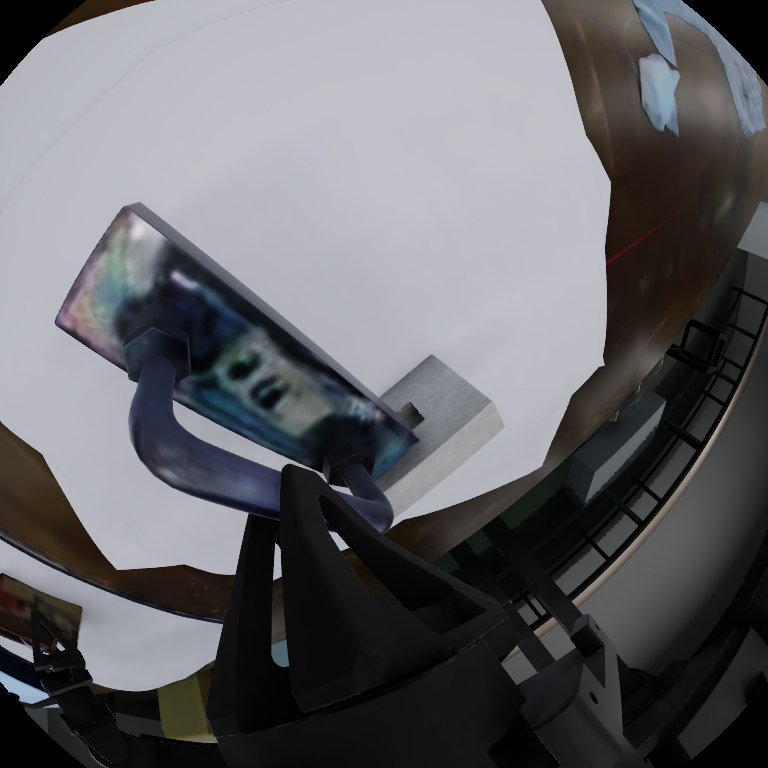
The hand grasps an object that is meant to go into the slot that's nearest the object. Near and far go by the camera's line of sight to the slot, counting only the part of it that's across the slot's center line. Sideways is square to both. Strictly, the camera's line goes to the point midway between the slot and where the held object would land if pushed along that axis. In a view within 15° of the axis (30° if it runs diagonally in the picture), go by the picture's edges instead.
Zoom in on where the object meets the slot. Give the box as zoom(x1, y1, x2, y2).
zoom(110, 250, 490, 630)
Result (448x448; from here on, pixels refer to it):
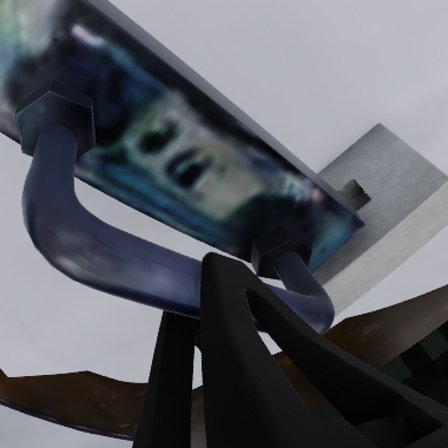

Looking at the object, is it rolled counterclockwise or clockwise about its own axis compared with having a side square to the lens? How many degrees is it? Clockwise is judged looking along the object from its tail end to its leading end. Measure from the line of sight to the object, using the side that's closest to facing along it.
Clockwise, 22°

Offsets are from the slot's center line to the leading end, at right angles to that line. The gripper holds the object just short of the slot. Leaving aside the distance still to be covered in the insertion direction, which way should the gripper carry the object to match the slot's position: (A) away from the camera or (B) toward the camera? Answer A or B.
A

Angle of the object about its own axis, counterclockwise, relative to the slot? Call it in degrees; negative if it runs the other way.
-2

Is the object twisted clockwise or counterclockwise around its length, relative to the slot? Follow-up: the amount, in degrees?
Clockwise, 2°

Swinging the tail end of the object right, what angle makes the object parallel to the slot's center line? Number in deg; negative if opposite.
9

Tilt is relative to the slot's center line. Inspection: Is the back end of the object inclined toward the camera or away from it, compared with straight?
The back end is inclined 6° toward the camera.

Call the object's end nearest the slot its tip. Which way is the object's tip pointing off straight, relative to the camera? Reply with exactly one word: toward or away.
away
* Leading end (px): [325, 242]
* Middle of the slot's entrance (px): [329, 215]
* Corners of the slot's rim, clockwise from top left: [289, 231], [353, 178], [372, 198], [303, 255]
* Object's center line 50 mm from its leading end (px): [265, 207]
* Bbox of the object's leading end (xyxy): [287, 199, 367, 284]
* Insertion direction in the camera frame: [0.51, 0.62, 0.60]
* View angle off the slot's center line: 46°
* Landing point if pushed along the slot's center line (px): [329, 246]
